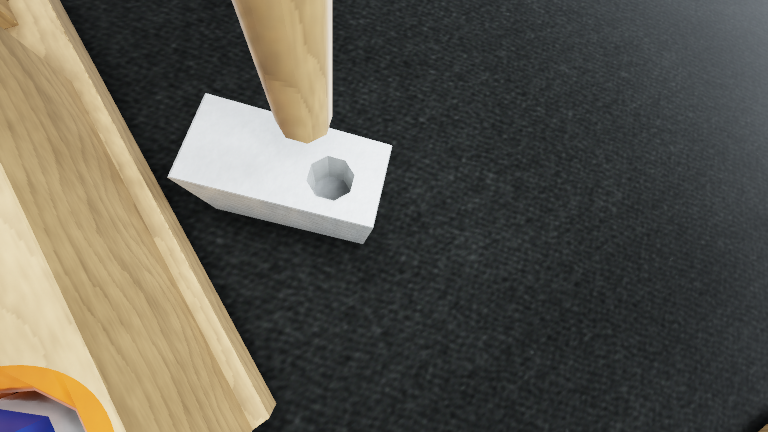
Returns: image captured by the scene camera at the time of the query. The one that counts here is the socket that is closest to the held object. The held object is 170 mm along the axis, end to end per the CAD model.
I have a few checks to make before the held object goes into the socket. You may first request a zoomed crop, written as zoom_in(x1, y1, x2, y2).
zoom_in(190, 0, 500, 310)
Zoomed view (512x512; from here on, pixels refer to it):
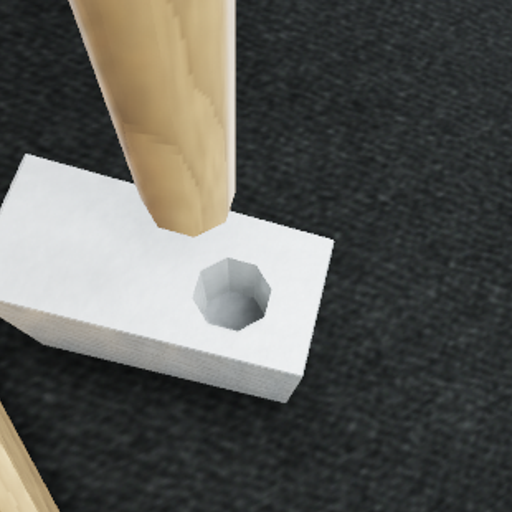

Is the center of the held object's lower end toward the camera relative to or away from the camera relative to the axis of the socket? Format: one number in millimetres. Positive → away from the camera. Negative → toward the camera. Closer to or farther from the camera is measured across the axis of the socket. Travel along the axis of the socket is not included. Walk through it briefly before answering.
Bottom at (188, 197), socket at (232, 293)
Gap along the axis ≈ 27.0 mm
Pushed straight in, it lands at (205, 283)
Its miss has a component of 12.4 px away from the camera
Scale that way ≈ 5.44 px/mm
Offset = 12.4 / 5.44 = 2.3 mm
Answer: +2.3

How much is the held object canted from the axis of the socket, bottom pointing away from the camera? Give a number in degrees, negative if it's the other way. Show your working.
Bottom at (188, 197)
20 mm back along its center line: (164, 60)
If it were straight, that would be at (161, 56)
The difference has a component of 4.4 px toward the camera
At about 10.8 px/mm, that's 4.4 / 10.8 = 0.4 mm
Its top leans asin(0.4 / 20) = 1° that way, so its bottom points away from the camera
Answer: +1
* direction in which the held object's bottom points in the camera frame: [-0.17, 0.21, 0.96]
